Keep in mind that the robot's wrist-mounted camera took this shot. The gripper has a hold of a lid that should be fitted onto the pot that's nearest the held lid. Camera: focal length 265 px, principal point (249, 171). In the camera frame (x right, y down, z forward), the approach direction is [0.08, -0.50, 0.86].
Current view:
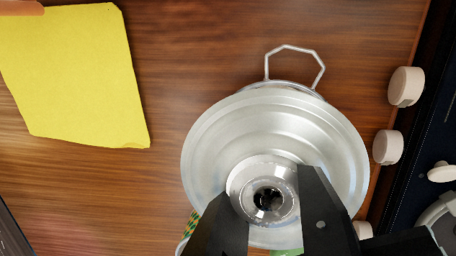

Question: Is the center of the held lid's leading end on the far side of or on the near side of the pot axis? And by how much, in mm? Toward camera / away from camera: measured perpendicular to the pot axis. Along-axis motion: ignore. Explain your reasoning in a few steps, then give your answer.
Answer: Leading end at (270, 180), pot at (273, 148)
Gap along the axis ≈ 68.6 mm
Pushed straight on, it lands at (271, 130)
Its miss has a component of 18.6 px to the near side
Scale that way ≈ 1.26 px/mm
Offset = 18.6 / 1.26 = 14.8 mm
Final answer: Near side, 14.8 mm

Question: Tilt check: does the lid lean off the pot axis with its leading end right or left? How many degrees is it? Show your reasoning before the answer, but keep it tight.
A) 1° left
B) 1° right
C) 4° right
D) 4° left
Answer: Leading end at (270, 180)
10 mm back along its center line: (269, 192)
If it were straight, that would be at (270, 192)
The difference has a component of 1.4 px left
At about 2.15 px/mm, that's 1.4 / 2.15 = 0.7 mm
Its back end leans asin(0.7 / 10) = 4° that way, so its leading end points right
Final answer: C

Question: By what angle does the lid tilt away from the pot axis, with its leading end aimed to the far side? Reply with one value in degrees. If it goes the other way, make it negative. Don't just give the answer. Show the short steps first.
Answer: Leading end at (270, 180)
10 mm back along its center line: (269, 192)
If it were straight, that would be at (270, 192)
The difference has a component of 0.1 px to the near side
At about 1.77 px/mm, that's 0.1 / 1.77 = 0.1 mm
Its back end leans asin(0.1 / 10) = 1° that way, so its leading end points to the far side
Final answer: 1

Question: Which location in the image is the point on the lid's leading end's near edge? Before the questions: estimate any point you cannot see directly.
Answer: (270, 86)

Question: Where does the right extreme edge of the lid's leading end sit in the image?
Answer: (367, 185)

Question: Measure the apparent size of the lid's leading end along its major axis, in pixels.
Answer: 188 px

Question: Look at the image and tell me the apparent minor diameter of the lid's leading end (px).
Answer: 160 px

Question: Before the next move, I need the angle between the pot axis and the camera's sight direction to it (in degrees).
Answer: 25°

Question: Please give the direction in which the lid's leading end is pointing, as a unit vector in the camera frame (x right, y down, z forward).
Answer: [0.14, -0.50, 0.85]
